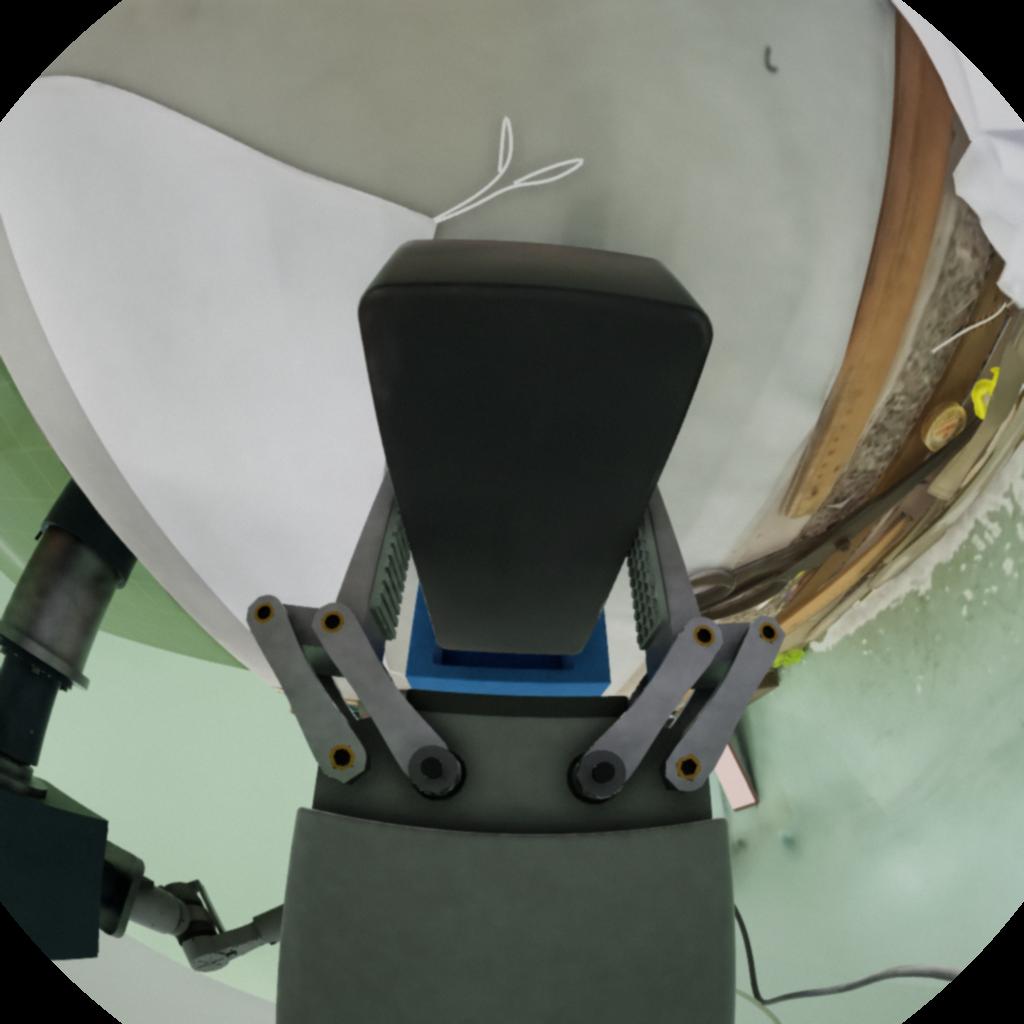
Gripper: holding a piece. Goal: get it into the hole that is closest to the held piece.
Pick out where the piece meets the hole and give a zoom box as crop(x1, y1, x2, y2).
crop(170, 180, 770, 780)
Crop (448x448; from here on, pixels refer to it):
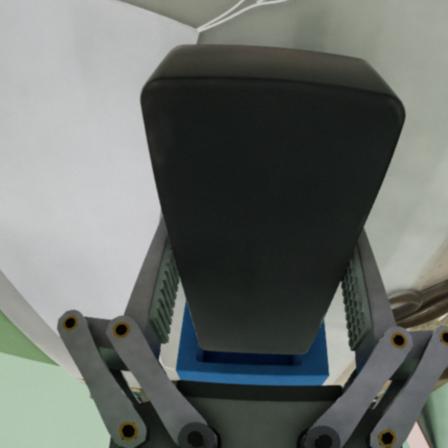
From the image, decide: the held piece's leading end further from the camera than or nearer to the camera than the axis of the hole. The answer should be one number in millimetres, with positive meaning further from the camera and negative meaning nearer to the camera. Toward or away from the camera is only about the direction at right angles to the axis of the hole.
0.0
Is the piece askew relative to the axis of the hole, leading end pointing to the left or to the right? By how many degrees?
0 degrees
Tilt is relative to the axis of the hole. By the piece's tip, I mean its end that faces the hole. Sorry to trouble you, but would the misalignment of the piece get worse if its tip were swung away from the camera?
Yes
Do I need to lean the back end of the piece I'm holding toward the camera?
No.
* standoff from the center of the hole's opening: 16.7 mm
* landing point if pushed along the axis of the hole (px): [253, 342]
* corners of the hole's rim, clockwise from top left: [200, 318], [299, 322], [301, 365], [195, 361]
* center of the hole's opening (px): [249, 342]
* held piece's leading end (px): [254, 333]
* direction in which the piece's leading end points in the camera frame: [-0.04, 0.62, 0.78]
